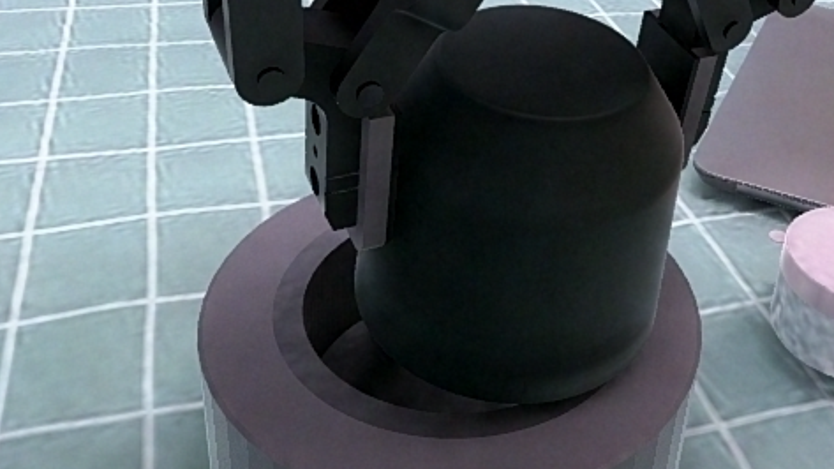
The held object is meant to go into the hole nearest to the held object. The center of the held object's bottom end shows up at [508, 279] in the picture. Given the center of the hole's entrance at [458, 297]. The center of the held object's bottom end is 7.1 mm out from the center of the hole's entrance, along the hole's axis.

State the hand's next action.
Tilt the held object's tail end 3° left and 5° to the far side, pivoting on its bottom. Move the held object 12.4 mm left. Then push it straight in.
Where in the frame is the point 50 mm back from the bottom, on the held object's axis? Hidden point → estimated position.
[533, 119]
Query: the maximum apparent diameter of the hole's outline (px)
305 px
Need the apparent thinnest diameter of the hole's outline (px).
204 px
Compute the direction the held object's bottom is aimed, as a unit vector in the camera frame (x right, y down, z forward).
[-0.15, 0.83, 0.53]
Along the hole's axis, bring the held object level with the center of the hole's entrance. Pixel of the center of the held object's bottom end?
[506, 301]
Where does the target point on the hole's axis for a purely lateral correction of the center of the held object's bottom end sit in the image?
[459, 275]
